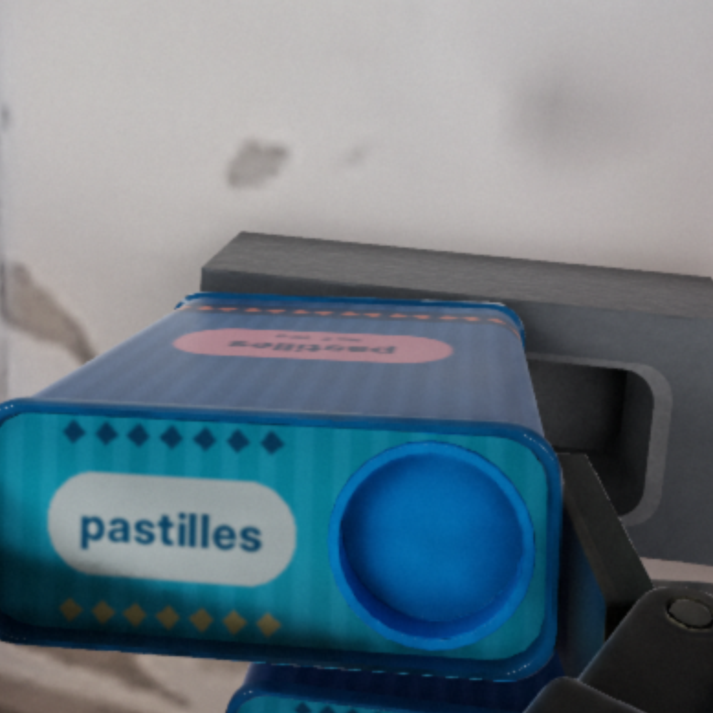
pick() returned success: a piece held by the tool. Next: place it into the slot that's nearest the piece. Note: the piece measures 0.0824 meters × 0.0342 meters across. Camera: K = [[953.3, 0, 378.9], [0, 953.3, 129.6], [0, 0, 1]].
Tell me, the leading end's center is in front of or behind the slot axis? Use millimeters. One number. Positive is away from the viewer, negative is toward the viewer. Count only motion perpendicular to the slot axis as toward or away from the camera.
-9.2

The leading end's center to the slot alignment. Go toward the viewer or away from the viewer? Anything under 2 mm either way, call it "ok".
Away

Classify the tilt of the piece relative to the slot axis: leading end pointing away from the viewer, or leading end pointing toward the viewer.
Away

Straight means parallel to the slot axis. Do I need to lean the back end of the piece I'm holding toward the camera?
No.

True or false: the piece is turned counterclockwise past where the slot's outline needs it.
True

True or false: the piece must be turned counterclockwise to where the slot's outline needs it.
False
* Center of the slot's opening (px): x=466, y=427
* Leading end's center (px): x=345, y=369
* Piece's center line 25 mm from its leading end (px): x=329, y=399
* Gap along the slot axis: 3.6 mm
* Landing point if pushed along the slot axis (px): x=347, y=364
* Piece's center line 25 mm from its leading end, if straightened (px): x=328, y=413
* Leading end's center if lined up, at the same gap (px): x=466, y=433
